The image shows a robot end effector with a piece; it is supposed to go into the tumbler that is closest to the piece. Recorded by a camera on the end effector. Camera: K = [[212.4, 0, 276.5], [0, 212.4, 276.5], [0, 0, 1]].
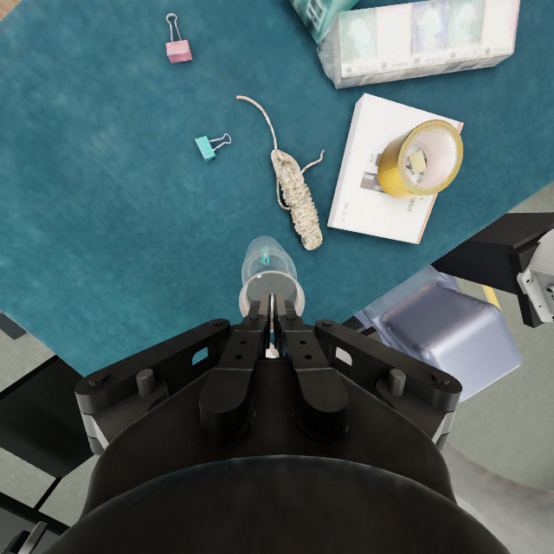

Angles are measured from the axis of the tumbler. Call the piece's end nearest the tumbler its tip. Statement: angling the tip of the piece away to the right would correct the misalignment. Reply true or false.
false
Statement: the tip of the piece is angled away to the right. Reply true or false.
true
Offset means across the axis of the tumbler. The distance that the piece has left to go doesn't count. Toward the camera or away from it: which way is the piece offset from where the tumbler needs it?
Toward
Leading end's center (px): [271, 293]
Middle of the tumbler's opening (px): [269, 279]
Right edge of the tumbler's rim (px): [293, 274]
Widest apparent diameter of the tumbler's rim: 49 px
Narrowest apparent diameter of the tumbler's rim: 46 px
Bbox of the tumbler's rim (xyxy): [245, 255, 294, 302]
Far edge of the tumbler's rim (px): [274, 301]
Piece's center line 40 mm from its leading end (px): [272, 312]
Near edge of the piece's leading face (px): [266, 266]
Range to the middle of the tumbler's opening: 23.6 cm
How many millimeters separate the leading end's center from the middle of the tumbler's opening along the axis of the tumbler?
Hard to tell from this far: about 46 to 71 mm. A closer look would settle it.
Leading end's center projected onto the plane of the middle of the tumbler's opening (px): [268, 276]
